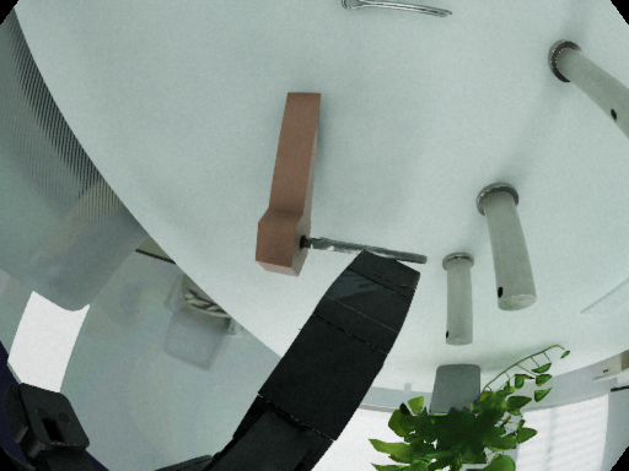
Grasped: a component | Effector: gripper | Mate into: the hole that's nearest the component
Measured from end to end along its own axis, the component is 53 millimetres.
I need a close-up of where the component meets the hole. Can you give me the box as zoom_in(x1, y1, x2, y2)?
zoom_in(250, 180, 380, 310)
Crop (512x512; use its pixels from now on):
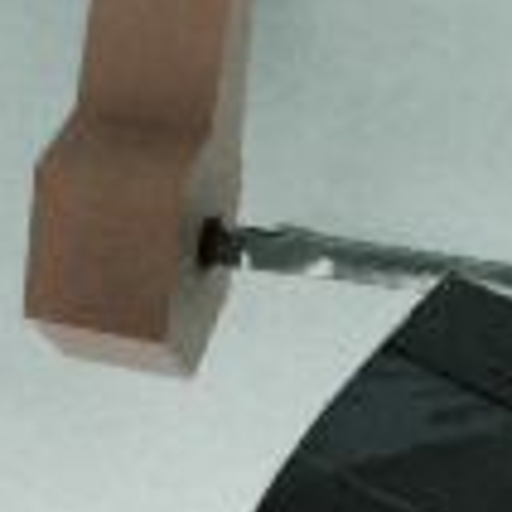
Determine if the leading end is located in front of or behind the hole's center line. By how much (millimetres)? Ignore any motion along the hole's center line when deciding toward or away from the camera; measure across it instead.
Can't tell exactly from this view: somewhere between 10.0 mm in front and 0.0 mm. I'd look again from closer, or from another side.
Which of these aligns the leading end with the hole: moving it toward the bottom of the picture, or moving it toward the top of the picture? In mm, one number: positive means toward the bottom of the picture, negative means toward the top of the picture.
+0.3
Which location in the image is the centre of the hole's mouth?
[208, 245]
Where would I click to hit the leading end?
[212, 242]
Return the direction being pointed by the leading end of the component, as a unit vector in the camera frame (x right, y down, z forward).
[-0.97, -0.14, 0.18]
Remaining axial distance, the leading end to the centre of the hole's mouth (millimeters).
1.1 mm
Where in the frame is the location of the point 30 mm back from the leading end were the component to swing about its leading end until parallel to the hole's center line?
[485, 285]
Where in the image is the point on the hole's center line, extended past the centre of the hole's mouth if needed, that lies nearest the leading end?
[218, 246]
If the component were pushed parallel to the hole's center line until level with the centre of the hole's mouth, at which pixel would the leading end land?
[202, 240]
